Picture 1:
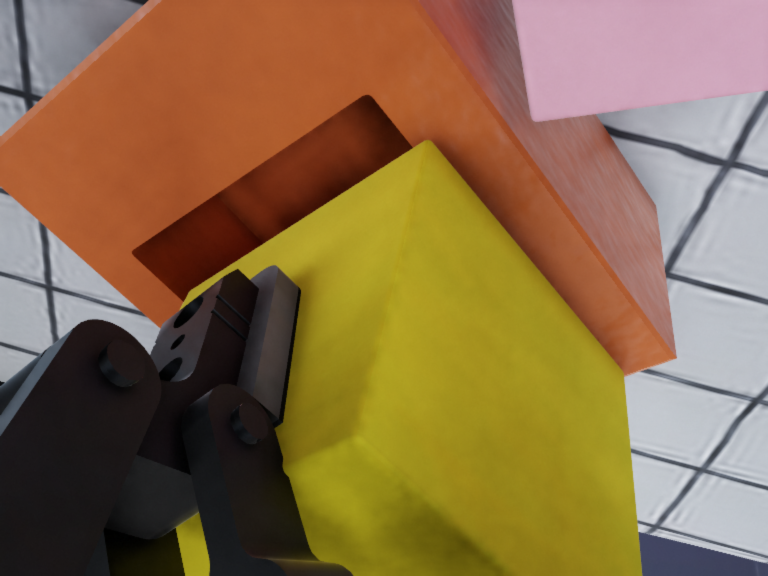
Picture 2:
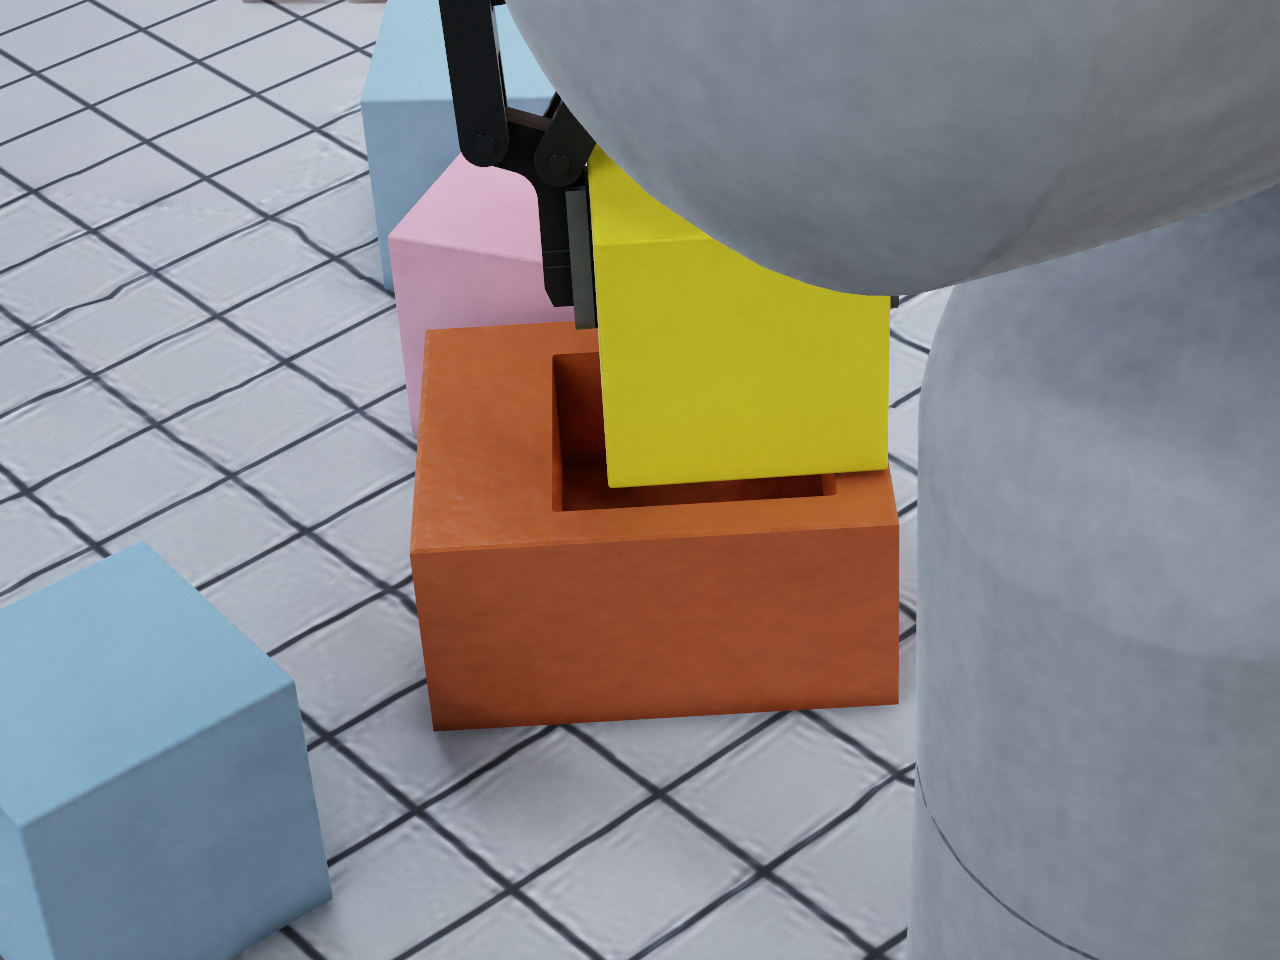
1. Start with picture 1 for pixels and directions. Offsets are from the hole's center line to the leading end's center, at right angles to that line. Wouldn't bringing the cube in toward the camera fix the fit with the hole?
Yes
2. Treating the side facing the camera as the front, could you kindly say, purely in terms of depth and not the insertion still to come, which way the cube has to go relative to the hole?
Toward the front
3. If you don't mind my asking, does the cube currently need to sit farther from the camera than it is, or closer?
closer
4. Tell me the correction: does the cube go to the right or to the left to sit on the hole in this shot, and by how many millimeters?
To the left, 14 millimeters
